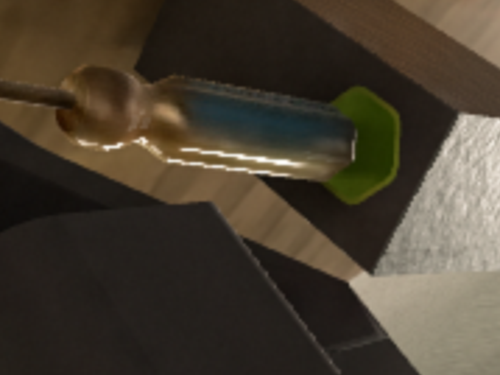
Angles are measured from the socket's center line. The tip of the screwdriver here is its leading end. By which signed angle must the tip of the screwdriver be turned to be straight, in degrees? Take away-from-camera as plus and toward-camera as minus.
+8°

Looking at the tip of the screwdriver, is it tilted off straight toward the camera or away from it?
Toward

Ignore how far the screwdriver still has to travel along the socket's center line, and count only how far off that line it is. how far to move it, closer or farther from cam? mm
closer, 2 mm

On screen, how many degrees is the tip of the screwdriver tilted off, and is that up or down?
2°, down

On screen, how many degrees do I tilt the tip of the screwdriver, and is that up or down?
2°, up
